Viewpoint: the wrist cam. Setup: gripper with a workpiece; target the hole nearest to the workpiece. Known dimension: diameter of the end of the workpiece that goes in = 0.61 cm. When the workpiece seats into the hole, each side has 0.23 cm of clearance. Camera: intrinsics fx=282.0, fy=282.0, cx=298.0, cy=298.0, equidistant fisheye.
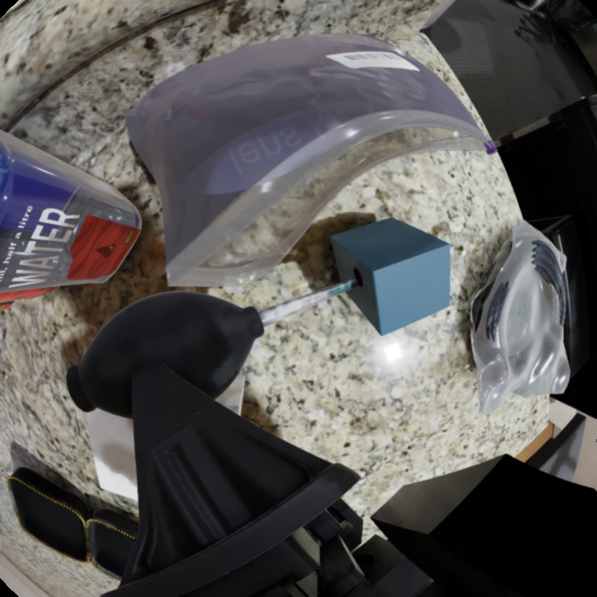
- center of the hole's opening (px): [358, 277]
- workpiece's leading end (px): [356, 281]
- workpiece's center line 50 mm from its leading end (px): [268, 316]
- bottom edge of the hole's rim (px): [361, 287]
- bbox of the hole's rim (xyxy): [353, 267, 362, 287]
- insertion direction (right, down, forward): [0.94, -0.34, 0.07]
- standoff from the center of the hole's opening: 0.9 mm
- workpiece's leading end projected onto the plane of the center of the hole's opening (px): [358, 281]
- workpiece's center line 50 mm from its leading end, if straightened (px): [265, 314]
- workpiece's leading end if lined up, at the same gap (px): [356, 278]

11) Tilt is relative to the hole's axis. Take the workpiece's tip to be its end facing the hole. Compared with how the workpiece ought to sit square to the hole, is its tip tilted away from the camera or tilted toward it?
Away from the camera

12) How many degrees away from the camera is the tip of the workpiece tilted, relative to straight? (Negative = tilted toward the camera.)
15°

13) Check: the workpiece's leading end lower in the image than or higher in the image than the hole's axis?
lower

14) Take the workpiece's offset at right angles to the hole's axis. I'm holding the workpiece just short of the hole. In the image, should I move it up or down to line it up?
up

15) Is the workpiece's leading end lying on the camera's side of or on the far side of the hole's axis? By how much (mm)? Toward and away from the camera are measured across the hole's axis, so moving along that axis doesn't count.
far side, 1.8 mm
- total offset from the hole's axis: 2.5 mm
